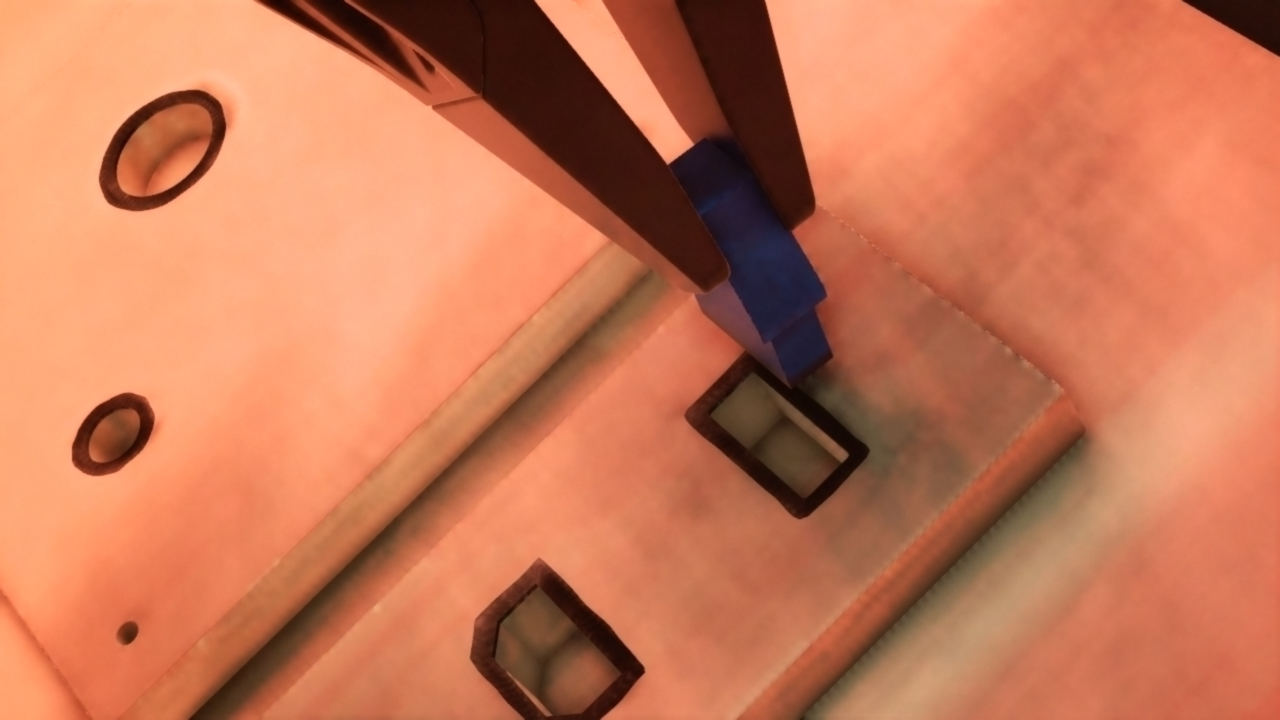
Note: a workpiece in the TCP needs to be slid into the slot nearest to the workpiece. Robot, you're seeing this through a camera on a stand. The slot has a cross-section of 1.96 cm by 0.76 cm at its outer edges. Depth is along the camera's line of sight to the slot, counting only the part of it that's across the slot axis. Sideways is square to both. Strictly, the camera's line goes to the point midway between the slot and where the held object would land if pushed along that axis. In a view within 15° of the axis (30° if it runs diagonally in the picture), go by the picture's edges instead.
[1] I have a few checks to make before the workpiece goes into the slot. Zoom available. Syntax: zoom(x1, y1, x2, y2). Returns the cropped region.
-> zoom(440, 90, 1000, 650)
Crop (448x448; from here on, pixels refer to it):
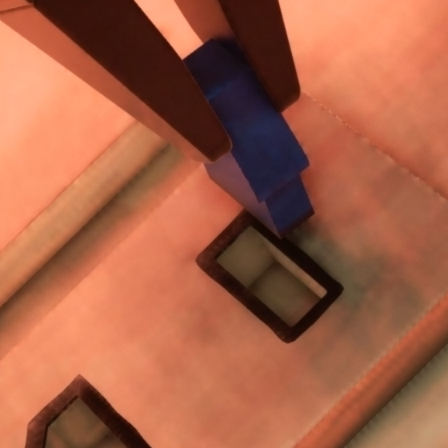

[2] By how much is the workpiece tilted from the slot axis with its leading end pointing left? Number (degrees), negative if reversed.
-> 9.5

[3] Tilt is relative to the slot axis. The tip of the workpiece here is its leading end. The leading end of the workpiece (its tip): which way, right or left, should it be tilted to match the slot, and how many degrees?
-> Right, 9.5°

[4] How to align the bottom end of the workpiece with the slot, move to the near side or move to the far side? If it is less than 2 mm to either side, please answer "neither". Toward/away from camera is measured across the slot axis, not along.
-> near side

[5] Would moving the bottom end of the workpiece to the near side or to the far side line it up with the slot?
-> near side

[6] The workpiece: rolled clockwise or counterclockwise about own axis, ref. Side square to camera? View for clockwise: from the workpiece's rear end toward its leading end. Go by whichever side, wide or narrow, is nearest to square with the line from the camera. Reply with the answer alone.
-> counterclockwise

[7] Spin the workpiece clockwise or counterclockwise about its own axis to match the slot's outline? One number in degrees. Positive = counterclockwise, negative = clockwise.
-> 0.6

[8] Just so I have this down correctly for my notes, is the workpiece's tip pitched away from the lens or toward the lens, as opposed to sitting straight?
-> Toward
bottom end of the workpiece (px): x=261, y=195
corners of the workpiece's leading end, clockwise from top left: x=209, y=178, x=242, y=153, x=315, y=213, x=281, y=239
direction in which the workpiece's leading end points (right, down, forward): [0.30, 0.64, 0.71]
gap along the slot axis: 4.7 mm
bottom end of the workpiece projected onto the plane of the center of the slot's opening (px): x=273, y=211
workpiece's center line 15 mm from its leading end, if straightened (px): x=220, y=140
